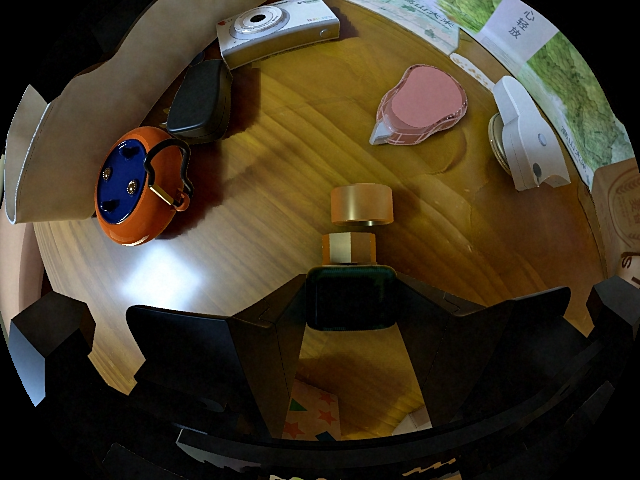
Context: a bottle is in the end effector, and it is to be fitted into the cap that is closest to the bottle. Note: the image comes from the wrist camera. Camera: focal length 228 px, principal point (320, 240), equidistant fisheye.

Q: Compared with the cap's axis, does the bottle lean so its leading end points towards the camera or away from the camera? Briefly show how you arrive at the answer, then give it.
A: If it were straight, the bottle would be seen about 88° from end-on
It's seen about 83° from end-on
Its tail end leans 88 - 83 = 5° towards the camera, so its leading end points away from the camera
=> Away

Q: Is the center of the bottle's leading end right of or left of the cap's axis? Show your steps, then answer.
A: Leading end at (348, 234), cap at (362, 223)
Gap along the axis ≈ 5.2 mm
Pushed straight in, it lands at (348, 223)
Its miss has a component of 14.0 px left
Scale that way ≈ 2.05 px/mm
Offset = 14.0 / 2.05 = 6.8 mm
=> Left

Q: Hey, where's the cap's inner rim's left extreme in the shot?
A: (335, 224)

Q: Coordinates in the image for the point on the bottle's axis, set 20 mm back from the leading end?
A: (349, 276)

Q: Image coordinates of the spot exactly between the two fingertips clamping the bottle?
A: (344, 283)

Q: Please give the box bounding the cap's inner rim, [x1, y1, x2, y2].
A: [335, 220, 389, 225]

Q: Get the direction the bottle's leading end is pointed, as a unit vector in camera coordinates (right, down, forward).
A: [0.00, -0.99, 0.10]

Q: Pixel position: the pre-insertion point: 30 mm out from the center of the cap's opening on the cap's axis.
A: (363, 284)
